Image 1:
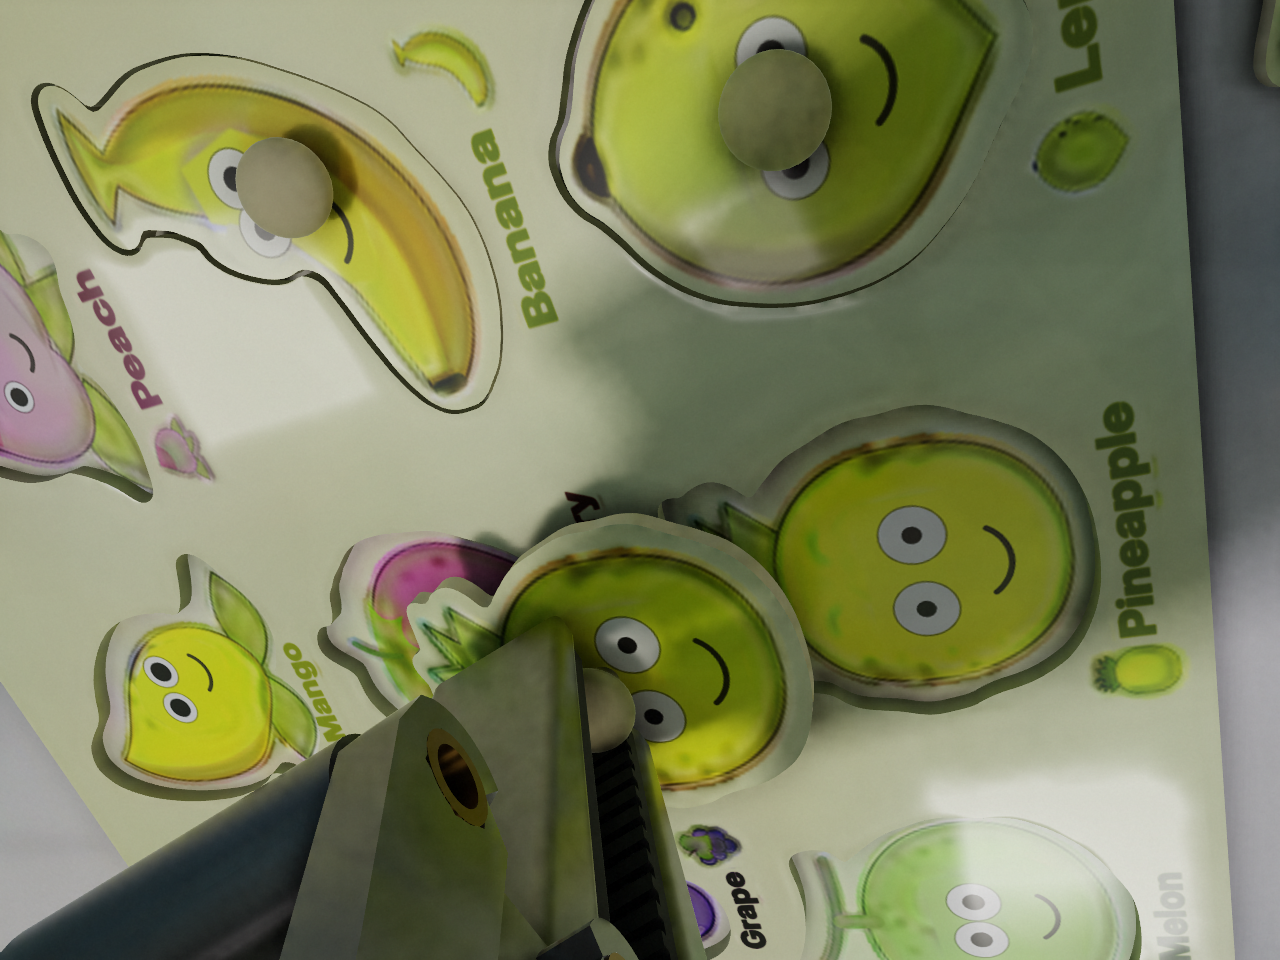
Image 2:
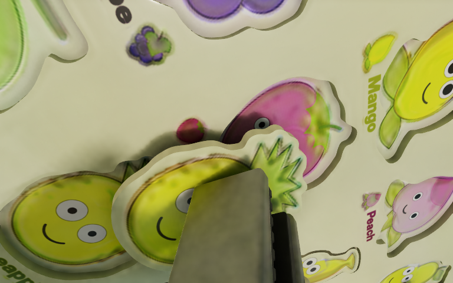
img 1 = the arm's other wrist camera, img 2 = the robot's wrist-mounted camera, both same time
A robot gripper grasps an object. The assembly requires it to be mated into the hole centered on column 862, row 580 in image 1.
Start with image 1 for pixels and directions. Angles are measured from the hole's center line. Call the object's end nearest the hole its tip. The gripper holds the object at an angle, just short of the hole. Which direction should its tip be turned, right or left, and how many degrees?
Left, 2 degrees
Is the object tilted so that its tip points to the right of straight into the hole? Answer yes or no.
yes
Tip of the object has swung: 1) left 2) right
2
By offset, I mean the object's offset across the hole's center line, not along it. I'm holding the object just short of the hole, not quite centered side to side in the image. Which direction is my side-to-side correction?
Rightward.
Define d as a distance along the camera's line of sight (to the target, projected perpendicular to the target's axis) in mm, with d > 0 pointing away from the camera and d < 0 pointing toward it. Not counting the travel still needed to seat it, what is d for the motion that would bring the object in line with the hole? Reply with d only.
-18.8
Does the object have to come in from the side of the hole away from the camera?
Yes
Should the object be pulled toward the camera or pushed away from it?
pulled
